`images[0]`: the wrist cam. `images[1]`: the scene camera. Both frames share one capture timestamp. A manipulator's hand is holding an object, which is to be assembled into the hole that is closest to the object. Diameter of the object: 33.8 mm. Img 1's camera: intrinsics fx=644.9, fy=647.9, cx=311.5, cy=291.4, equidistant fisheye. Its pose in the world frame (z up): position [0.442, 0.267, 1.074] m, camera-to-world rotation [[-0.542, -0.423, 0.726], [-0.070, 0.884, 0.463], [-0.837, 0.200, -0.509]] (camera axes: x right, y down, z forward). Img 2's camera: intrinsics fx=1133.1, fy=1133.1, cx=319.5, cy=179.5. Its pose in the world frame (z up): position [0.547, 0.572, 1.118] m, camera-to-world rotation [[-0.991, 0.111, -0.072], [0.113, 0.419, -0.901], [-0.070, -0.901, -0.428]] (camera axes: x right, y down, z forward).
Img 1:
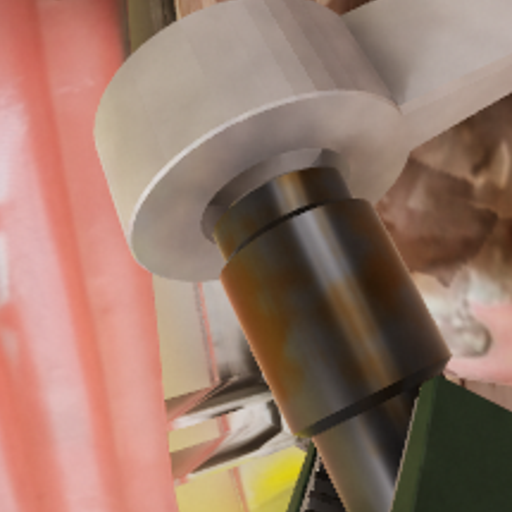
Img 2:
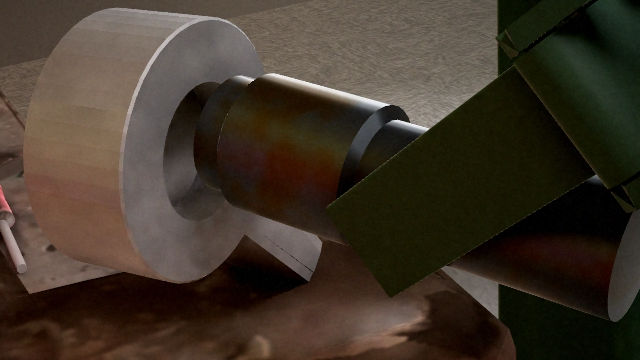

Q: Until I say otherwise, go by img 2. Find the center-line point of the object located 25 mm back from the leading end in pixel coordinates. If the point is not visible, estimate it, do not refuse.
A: (307, 156)
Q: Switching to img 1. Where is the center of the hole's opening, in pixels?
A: (277, 201)
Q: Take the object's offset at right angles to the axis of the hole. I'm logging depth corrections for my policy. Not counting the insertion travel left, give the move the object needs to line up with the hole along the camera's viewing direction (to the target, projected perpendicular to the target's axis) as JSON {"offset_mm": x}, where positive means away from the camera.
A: {"offset_mm": 6.6}
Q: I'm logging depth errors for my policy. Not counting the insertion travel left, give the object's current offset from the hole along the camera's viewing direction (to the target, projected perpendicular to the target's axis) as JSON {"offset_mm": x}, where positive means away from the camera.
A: {"offset_mm": -6.6}
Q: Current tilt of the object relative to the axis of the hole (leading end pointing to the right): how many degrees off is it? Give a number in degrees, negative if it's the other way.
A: -1
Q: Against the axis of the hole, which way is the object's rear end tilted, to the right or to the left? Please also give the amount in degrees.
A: 1° right
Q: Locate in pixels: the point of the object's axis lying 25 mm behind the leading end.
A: (329, 307)
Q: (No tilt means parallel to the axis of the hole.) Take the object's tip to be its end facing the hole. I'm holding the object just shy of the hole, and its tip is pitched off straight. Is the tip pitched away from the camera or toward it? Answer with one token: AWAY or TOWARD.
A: TOWARD
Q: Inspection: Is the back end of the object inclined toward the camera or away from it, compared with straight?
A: The back end is inclined 7° away from the camera.
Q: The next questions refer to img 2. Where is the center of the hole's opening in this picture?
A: (204, 151)
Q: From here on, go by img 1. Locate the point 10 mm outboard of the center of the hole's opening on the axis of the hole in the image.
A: (295, 239)
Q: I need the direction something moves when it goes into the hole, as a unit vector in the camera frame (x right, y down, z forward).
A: [-0.41, -0.85, 0.33]
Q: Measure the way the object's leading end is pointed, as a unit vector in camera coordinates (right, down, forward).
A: [-0.44, -0.88, 0.21]
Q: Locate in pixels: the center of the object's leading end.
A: (274, 199)
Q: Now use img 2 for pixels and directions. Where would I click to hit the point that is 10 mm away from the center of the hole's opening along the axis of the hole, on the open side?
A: (239, 157)
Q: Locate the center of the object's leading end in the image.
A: (224, 130)
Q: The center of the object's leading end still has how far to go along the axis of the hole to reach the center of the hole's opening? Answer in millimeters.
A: 2.8 mm
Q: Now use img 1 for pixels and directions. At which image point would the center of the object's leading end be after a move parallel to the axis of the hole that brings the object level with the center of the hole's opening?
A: (269, 188)
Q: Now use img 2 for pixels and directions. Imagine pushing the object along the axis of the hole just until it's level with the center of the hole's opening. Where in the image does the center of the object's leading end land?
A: (214, 129)
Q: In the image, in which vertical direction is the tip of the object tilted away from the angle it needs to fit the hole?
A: Up
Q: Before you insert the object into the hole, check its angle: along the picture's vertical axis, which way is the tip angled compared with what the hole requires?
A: Up
